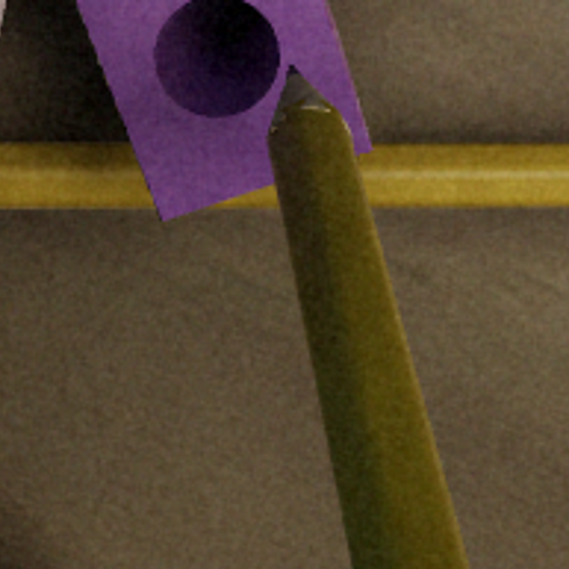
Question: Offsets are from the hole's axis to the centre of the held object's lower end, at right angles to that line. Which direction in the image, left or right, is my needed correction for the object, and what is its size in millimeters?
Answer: Left, 6.7 mm

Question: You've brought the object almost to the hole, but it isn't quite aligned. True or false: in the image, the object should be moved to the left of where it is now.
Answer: True

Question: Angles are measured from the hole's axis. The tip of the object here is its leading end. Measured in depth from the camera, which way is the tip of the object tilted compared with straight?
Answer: Toward the camera

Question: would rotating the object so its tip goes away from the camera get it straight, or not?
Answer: yes

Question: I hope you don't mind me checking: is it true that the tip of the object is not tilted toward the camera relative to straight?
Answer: No
